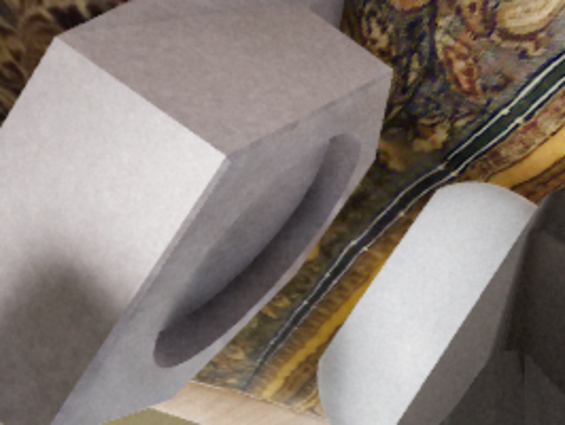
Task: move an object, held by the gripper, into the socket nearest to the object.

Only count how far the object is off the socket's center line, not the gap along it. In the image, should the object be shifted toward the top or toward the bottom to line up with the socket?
Toward the bottom
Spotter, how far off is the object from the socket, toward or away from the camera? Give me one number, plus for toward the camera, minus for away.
+5 mm
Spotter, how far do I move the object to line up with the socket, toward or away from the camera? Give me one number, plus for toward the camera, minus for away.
-5 mm
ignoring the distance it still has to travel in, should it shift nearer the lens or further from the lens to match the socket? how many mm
further from the lens, 5 mm
